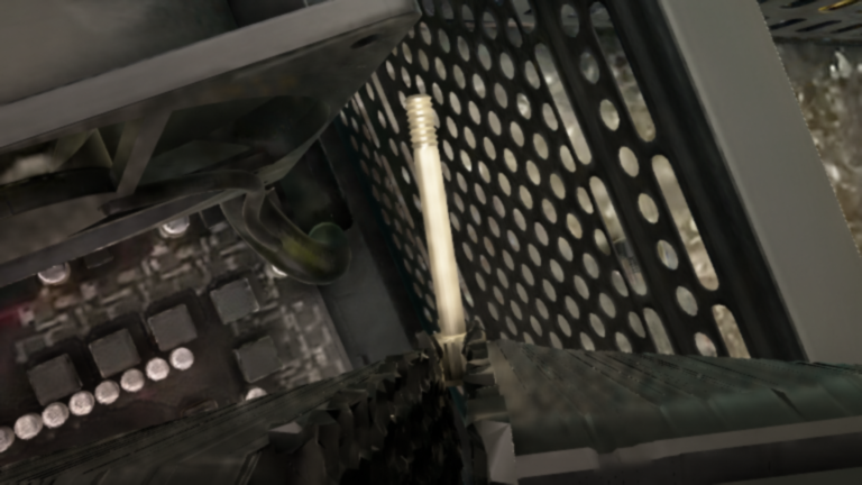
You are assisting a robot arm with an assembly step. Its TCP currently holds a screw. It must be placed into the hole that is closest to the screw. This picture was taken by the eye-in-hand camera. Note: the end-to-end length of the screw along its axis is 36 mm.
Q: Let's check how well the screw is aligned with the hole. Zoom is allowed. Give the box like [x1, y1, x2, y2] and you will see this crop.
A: [250, 0, 720, 470]
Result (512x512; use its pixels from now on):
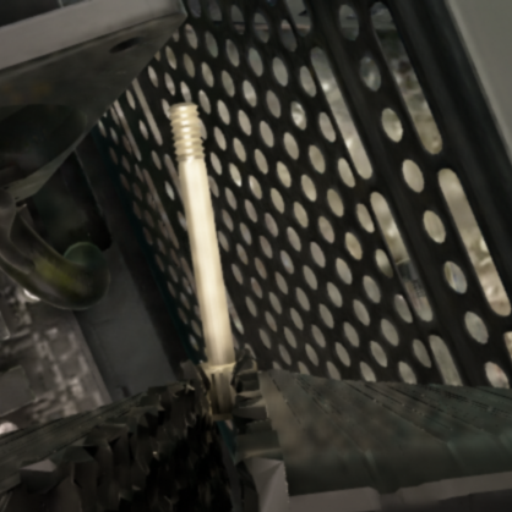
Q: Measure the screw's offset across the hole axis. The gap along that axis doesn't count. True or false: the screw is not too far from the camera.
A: False
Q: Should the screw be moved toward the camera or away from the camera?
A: toward the camera
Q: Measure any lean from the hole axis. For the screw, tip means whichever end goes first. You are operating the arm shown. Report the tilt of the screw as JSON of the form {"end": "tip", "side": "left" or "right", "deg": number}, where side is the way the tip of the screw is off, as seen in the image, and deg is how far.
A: {"end": "tip", "side": "right", "deg": 14}
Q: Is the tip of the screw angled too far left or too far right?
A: Too far right
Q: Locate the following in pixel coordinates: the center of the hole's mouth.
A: (126, 44)
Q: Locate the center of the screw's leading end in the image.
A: (182, 104)
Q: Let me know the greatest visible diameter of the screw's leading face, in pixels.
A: 30
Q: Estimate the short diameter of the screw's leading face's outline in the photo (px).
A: 4
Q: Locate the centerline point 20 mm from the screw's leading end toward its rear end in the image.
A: (208, 277)
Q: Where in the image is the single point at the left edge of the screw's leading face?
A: (166, 106)
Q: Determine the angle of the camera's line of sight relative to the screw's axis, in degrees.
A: 82
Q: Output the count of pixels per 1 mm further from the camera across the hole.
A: 1.8
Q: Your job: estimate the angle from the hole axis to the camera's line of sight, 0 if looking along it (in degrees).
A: 79
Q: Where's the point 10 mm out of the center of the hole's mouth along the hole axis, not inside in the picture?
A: (161, 127)
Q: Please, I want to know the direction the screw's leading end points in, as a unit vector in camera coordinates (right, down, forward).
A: [-0.15, -0.99, -0.03]
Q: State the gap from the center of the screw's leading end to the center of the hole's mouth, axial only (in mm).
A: 8.4
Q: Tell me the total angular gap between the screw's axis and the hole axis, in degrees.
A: 14
